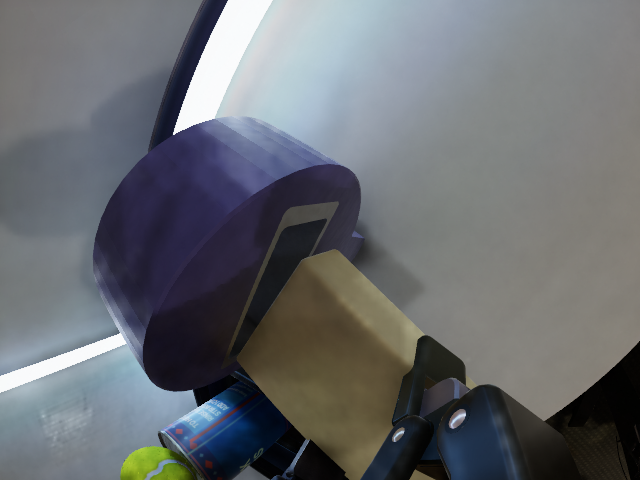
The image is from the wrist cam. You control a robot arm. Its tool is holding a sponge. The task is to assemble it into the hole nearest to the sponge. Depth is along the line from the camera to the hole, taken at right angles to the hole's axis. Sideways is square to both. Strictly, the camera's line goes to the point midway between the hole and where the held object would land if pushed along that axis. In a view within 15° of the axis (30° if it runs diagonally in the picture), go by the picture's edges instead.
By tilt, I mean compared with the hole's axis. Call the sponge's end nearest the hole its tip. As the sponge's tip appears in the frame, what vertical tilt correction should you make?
Tip tilted down
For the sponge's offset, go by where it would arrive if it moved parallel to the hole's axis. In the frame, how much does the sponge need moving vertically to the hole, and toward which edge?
2.0 mm, toward the top edge
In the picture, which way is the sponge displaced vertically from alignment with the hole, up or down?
Down
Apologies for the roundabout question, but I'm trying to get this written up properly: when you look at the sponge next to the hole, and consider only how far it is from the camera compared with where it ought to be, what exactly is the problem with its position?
It's too far from the camera
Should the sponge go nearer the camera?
Yes
